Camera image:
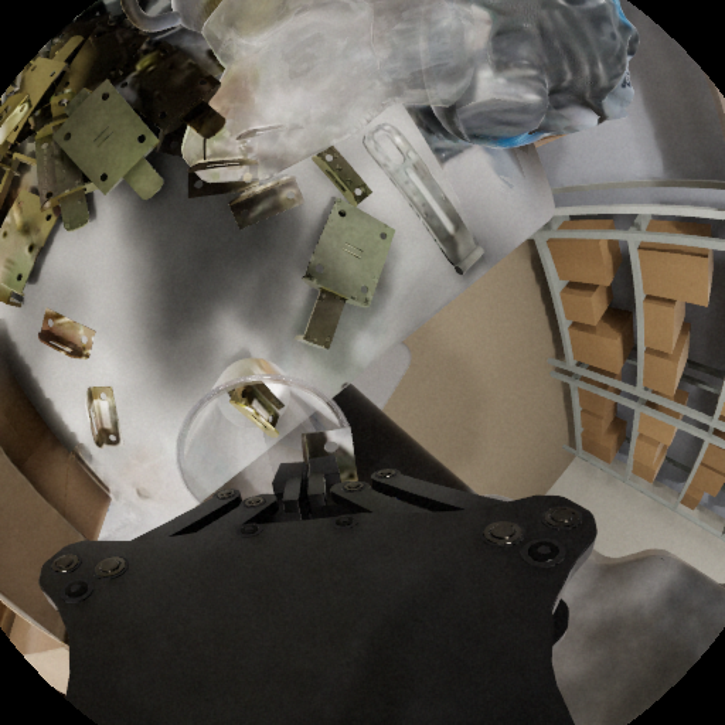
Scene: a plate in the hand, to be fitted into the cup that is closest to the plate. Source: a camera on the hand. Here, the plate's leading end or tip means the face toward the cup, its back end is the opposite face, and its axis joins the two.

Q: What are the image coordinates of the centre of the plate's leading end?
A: (334, 481)
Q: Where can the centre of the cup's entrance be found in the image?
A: (267, 463)
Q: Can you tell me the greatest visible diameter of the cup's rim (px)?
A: 165 px
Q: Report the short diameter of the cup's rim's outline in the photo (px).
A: 142 px
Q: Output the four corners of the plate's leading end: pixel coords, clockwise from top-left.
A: (301, 433), (350, 426), (363, 520), (321, 527)
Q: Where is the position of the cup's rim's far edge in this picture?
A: (293, 519)
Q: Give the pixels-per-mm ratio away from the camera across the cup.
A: 2.2
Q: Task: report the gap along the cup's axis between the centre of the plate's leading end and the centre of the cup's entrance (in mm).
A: 16 mm
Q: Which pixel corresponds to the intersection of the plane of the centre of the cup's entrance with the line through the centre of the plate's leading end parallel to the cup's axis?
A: (322, 458)
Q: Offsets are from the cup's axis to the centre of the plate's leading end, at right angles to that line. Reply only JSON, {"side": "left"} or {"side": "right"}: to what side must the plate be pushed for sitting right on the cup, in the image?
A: {"side": "left"}
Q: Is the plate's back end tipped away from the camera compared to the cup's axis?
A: No
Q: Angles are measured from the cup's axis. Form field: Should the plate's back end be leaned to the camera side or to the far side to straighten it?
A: The back end should be leaned 12° to the far side.
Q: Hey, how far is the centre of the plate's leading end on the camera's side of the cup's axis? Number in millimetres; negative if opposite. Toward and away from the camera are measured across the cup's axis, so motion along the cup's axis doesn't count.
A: -7
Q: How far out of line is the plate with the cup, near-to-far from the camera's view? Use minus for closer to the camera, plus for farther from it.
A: +7 mm
